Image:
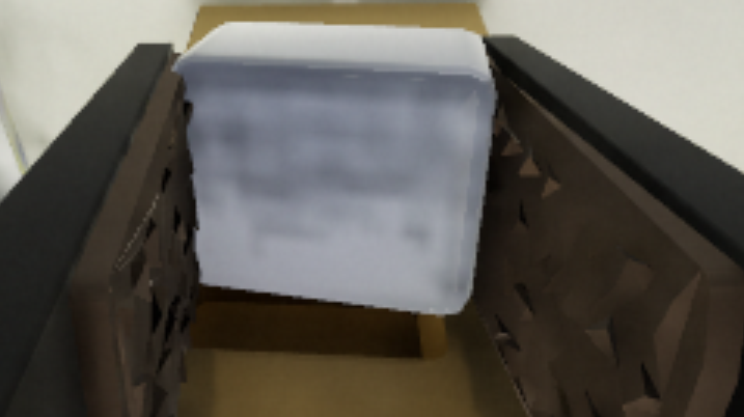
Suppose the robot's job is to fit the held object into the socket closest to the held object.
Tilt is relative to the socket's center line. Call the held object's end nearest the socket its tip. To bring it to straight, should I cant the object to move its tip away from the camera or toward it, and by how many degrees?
Tip away from the camera, 15°
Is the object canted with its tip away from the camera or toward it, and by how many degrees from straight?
Tip toward the camera, 15°
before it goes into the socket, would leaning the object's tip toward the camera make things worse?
yes
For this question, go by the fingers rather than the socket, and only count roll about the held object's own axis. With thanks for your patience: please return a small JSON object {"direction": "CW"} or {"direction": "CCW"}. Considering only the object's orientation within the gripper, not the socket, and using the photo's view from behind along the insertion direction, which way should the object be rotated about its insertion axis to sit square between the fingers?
{"direction": "CCW"}
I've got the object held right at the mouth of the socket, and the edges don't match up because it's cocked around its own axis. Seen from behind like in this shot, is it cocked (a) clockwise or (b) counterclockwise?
a
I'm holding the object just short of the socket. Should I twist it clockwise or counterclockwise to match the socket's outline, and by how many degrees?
Counterclockwise, 9 degrees.
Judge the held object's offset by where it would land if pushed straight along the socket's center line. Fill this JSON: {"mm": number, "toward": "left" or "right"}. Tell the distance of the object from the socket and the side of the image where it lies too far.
{"mm": 3.3, "toward": "right"}
